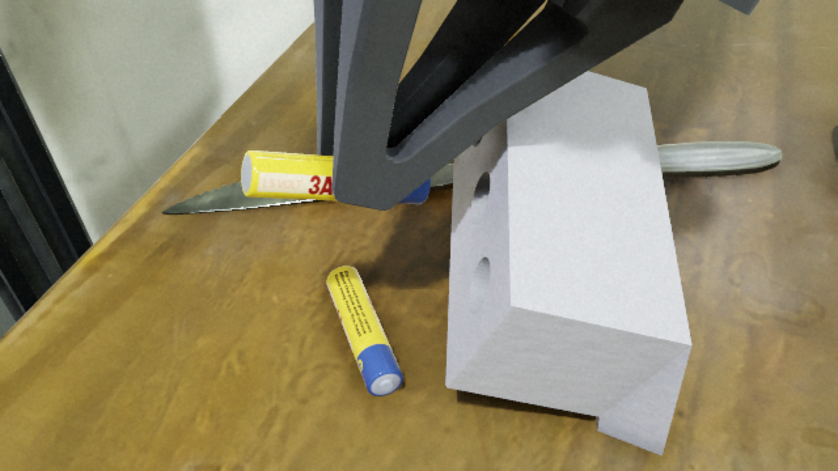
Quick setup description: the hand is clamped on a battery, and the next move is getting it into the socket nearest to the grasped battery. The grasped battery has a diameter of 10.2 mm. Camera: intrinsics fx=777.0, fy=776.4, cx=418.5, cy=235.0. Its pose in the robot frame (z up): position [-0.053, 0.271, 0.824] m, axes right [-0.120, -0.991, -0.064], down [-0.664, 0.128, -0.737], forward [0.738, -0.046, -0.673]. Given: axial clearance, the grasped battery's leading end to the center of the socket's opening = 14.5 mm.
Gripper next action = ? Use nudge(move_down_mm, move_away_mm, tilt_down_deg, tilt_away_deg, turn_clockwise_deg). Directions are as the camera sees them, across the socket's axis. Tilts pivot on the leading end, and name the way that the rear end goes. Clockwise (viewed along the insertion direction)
nudge(0.0, -0.1, -9, 17, 0)
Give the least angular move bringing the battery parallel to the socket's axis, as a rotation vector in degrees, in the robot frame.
[-2, 7, -18]
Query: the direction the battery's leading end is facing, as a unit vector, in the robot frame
[0.23, -0.89, -0.39]
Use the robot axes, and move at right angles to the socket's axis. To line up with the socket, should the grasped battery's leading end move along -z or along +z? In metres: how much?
+z, 0.0001 m
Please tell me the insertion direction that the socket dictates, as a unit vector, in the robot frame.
[-0.10, -0.92, -0.37]
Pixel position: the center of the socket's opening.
(480, 197)
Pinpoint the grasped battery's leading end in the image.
(424, 183)
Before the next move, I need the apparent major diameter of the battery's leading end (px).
42 px
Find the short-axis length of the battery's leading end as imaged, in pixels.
20 px
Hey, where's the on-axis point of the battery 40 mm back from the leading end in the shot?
(265, 174)
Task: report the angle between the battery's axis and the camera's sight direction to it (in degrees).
62°
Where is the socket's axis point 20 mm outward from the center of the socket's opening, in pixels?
(403, 178)
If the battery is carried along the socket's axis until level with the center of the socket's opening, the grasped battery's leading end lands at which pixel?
(480, 197)
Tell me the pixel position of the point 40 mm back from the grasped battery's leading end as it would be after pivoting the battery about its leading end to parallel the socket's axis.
(262, 143)
